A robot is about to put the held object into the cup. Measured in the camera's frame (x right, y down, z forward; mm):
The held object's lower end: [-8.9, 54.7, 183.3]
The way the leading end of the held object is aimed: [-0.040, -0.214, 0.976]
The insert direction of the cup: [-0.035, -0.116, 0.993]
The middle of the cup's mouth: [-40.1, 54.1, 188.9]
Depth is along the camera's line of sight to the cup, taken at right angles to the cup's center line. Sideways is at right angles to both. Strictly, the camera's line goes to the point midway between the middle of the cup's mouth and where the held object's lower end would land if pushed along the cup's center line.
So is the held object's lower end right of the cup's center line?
yes
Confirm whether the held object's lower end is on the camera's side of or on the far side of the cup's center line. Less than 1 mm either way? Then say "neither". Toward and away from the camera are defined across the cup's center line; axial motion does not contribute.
camera's side
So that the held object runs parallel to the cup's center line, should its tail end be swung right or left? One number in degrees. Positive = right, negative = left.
-2
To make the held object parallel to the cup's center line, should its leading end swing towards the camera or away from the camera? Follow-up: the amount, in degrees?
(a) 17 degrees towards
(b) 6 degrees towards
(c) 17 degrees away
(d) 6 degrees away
d
